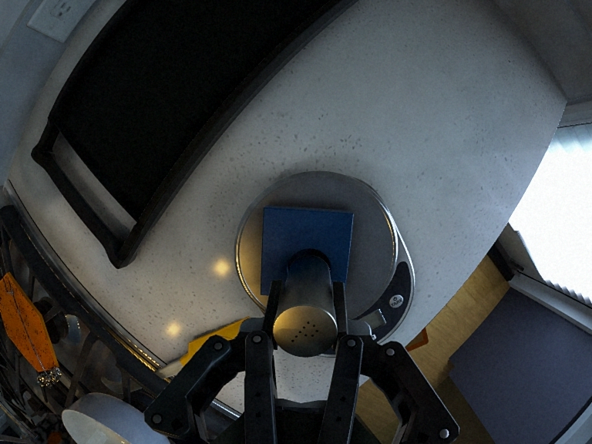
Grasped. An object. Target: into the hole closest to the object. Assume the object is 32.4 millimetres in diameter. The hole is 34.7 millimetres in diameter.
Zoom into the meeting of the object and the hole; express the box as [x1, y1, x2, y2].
[240, 220, 380, 360]
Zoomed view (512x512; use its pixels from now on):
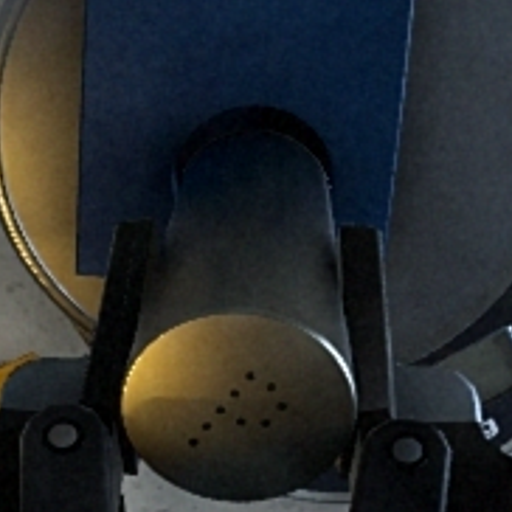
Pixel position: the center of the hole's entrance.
(253,183)
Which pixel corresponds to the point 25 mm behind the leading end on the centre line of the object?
(250,248)
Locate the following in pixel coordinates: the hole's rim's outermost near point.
(245,105)
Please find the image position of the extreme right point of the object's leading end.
(330,195)
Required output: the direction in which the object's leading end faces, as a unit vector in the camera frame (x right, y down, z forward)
[0.07, -0.16, 0.98]
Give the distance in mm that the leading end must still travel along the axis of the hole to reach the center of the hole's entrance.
4 mm
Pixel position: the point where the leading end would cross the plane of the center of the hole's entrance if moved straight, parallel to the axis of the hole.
(253,194)
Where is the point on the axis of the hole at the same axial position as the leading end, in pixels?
(254,190)
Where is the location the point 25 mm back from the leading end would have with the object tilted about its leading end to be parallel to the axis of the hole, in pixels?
(258,248)
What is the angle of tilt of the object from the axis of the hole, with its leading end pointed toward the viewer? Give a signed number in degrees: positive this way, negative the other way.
0
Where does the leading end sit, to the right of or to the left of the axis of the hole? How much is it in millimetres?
0 mm
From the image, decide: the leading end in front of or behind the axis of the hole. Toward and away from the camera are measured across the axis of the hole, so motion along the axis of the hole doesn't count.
Behind
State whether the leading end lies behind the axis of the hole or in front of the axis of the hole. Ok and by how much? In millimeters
3 mm behind
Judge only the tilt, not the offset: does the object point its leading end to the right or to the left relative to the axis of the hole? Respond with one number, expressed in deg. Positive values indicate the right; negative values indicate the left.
3
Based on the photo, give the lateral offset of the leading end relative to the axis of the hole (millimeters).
3
